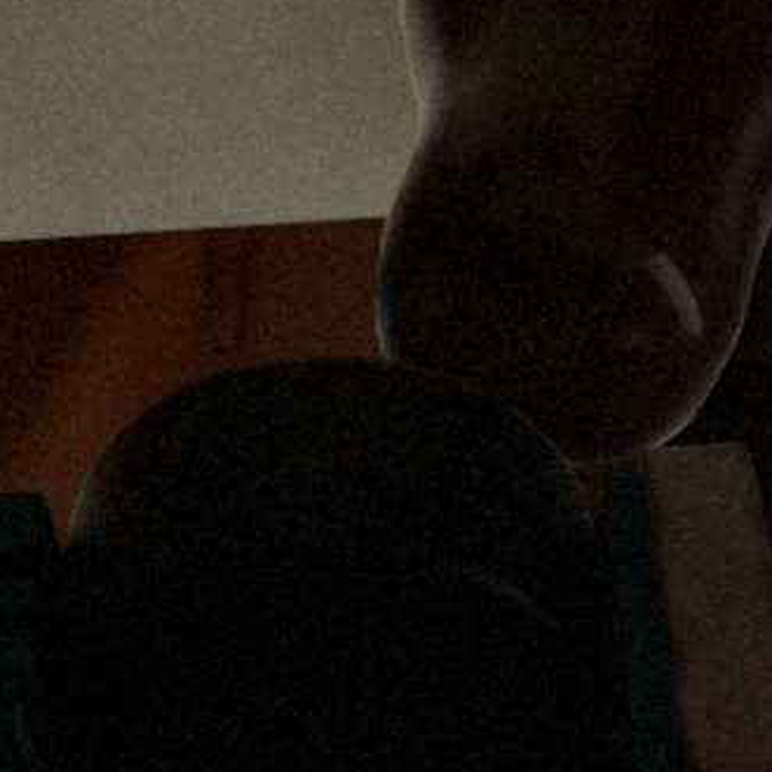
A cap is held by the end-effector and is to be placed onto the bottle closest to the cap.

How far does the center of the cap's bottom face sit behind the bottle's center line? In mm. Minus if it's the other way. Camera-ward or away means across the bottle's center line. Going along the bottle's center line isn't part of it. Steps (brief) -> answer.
Leading end at (333, 548), bottle at (535, 358)
Gap along the axis ≈ 26.9 mm
Pushed straight on, it lands at (438, 278)
Its miss has a component of 44.0 px toward the viewer
Scale that way ≈ 10.87 px/mm
Offset = 44.0 / 10.87 = 4.0 mm
Final answer: -4.0
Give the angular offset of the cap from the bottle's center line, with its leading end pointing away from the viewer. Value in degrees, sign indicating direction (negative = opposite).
3
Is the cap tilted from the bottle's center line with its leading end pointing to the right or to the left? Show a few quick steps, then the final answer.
Leading end at (333, 548)
10 mm back along its center line: (327, 674)
If it were straight, that would be at (285, 670)
The difference has a component of 40.8 px to the right
At about 17.56 px/mm, that's 40.8 / 17.56 = 2.3 mm
Its tail end leans asin(2.3 / 10) = 13° that way, so its leading end points to the left
Final answer: left
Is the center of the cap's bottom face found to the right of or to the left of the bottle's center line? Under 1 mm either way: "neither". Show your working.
Leading end at (333, 548), bottle at (535, 358)
Gap along the axis ≈ 26.9 mm
Pushed straight on, it lands at (438, 278)
Its miss has a component of 118.8 px to the left
Scale that way ≈ 14.25 px/mm
Offset = 118.8 / 14.25 = 8.3 mm
Final answer: left
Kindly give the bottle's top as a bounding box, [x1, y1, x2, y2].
[392, 236, 684, 469]
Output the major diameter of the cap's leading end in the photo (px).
522 px
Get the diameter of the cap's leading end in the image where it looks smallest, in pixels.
365 px
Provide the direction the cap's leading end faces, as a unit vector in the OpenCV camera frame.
[0.03, -0.70, 0.71]
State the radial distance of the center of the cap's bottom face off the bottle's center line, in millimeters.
9.3 mm
